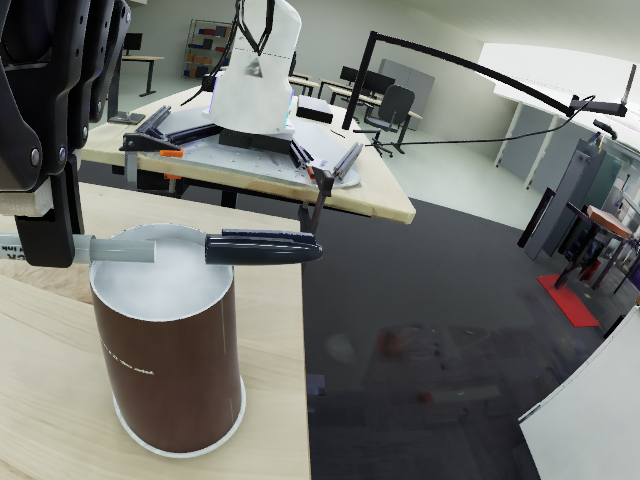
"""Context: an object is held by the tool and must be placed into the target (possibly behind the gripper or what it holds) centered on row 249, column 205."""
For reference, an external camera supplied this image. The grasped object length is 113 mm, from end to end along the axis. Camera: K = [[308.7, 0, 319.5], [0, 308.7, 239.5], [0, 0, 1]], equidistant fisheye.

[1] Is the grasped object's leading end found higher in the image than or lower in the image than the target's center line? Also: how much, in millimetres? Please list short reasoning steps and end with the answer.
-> Leading end at (155, 252), target at (205, 249)
Gap along the axis ≈ 20.7 mm
Pushed straight in, it lands at (205, 253)
Its miss has a component of 4.1 px toward the bottom of the picture
Scale that way ≈ 2.49 px/mm
Offset = 4.1 / 2.49 = 1.6 mm
Final answer: 1.6 mm lower
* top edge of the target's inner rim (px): (205, 236)
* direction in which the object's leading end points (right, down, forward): [0.90, 0.03, 0.43]
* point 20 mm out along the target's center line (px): (156, 248)
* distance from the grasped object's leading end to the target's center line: 2.5 mm
